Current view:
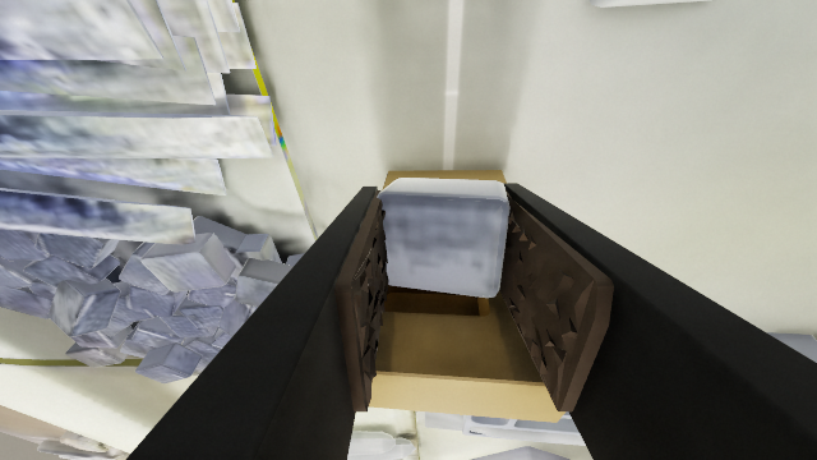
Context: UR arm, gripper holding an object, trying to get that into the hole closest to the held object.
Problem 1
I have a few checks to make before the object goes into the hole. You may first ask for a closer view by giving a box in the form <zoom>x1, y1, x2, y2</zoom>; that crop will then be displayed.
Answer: <zoom>350, 130, 610, 390</zoom>
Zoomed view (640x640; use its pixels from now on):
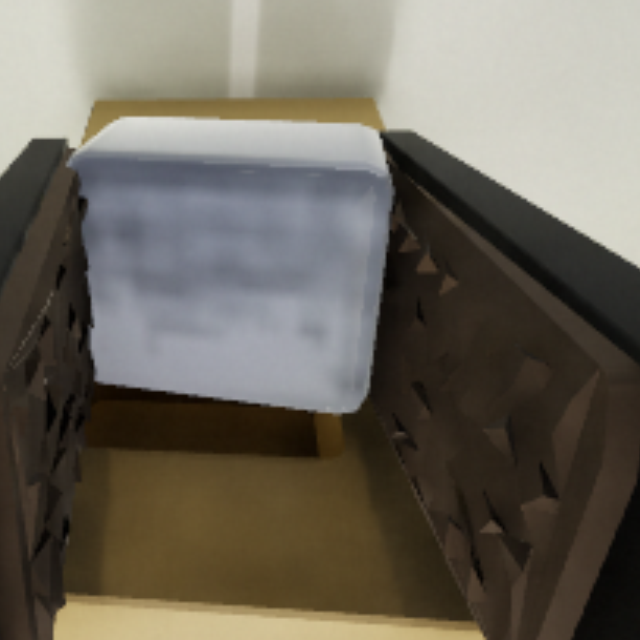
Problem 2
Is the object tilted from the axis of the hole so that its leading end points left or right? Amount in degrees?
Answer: 0°
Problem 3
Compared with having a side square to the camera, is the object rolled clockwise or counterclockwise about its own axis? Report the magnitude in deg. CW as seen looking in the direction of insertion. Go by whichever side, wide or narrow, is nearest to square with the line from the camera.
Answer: Clockwise, 7°
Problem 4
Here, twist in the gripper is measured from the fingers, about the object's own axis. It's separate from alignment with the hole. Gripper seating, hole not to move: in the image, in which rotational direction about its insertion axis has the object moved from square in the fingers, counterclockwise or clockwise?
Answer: Clockwise
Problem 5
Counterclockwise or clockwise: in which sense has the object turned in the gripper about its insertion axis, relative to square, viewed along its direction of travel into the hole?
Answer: Clockwise
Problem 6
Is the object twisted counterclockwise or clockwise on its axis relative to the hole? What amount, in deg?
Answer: Clockwise, 9°
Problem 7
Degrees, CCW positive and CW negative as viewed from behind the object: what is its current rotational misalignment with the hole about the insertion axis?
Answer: -9°
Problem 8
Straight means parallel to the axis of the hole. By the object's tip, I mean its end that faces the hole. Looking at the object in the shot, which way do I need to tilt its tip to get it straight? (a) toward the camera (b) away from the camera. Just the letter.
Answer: b
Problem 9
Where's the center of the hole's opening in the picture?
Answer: x=196, y=384
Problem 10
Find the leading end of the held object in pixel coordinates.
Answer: x=224, y=360
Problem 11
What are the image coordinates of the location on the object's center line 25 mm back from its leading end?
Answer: x=229, y=159
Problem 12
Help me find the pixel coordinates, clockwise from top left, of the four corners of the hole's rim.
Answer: x=76, y=324, x=326, y=331, x=347, y=459, x=48, y=445
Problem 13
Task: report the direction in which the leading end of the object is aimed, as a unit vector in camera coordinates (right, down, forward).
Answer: [0.03, 0.92, 0.40]
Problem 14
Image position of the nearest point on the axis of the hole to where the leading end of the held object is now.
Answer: x=196, y=359
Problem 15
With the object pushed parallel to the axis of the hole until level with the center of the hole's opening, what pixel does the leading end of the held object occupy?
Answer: x=223, y=385
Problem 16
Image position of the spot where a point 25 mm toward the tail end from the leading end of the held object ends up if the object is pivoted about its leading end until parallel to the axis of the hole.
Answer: x=230, y=188
